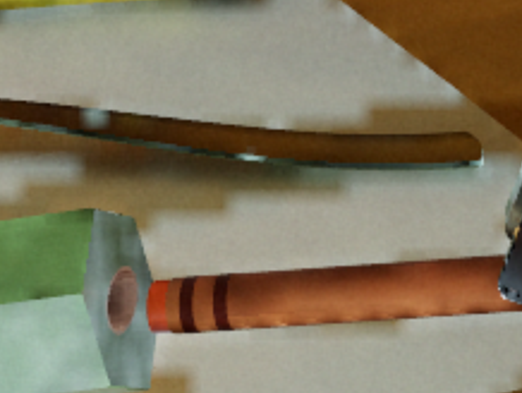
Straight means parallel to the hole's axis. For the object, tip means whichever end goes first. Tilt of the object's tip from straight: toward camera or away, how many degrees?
Toward, 12°

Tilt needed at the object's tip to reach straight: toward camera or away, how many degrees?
Away, 12°

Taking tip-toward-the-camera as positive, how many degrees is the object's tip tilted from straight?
12 degrees

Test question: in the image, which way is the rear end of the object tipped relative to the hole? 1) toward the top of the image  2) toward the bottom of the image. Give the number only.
2

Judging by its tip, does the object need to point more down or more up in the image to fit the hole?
down

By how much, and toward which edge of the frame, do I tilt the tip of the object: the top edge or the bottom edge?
3° toward the bottom edge

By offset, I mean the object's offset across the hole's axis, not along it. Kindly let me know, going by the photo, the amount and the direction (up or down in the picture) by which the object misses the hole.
Down, 1.6 mm

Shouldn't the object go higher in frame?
Yes
